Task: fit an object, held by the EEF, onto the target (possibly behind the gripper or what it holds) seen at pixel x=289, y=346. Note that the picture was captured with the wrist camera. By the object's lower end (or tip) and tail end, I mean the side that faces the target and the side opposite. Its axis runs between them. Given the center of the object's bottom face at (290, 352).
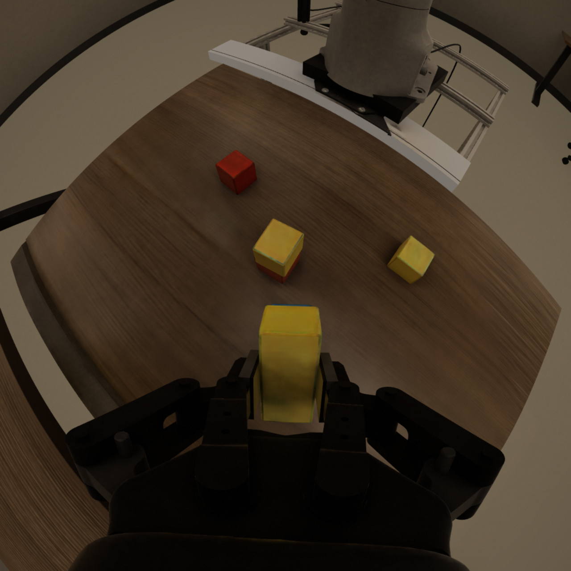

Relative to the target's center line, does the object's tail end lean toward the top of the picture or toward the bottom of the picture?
down
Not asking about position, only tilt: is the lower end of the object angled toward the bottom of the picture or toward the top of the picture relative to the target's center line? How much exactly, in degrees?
up, 36.4°
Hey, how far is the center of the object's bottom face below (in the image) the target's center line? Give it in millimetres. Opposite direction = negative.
+4.5
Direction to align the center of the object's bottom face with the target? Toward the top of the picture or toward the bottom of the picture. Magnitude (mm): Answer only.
up, 4.5 mm
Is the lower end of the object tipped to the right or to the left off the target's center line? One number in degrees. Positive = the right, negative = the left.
+1.7
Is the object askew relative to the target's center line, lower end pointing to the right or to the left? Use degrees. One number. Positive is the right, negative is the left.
+1.7
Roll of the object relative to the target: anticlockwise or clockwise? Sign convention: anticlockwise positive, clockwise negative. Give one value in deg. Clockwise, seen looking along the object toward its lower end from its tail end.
-0.7
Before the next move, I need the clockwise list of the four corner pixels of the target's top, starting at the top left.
(269, 303), (312, 304), (310, 390), (266, 389)
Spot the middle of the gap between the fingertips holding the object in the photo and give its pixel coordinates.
(289, 372)
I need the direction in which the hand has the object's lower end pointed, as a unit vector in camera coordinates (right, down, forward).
[0.04, -0.36, 0.93]
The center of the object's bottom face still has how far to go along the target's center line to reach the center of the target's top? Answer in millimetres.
Hard to tell when looking along the axis: probably 9 to 29 mm. A look from the side would settle it.
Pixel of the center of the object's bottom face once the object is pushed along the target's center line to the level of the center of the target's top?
(289, 353)
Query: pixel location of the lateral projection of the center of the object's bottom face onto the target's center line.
(290, 344)
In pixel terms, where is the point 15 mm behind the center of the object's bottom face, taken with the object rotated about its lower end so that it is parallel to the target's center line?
(290, 351)
